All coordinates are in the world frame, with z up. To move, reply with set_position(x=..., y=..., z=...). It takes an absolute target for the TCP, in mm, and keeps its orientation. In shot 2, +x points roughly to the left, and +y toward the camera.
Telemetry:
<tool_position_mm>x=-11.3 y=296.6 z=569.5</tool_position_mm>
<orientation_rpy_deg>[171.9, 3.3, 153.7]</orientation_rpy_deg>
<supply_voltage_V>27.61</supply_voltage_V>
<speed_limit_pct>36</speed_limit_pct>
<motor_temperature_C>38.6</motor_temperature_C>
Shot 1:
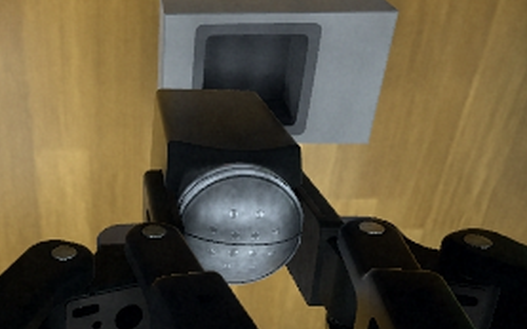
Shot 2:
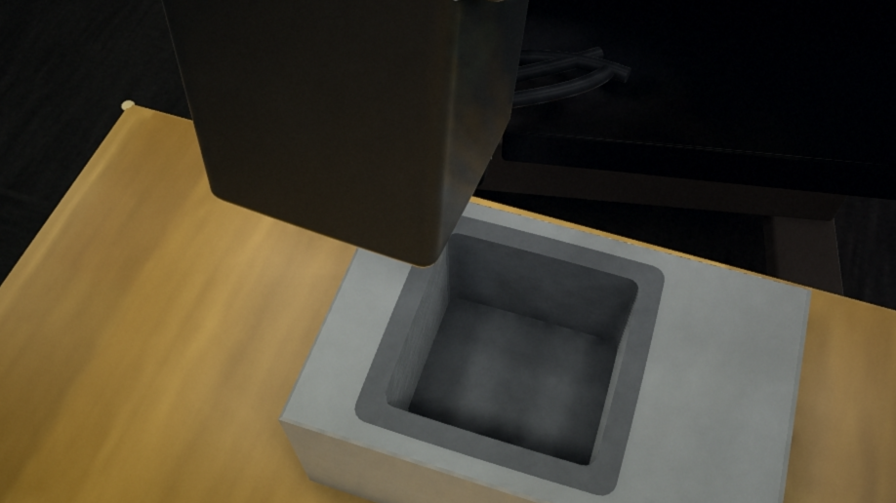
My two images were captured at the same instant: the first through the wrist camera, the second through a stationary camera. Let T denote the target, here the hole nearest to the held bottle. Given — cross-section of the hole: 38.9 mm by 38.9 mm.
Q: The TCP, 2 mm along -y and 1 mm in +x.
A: set_position(x=-10.3, y=294.6, z=569.5)
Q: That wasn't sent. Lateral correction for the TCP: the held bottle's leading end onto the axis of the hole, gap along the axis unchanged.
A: set_position(x=-33.3, y=306.7, z=569.5)
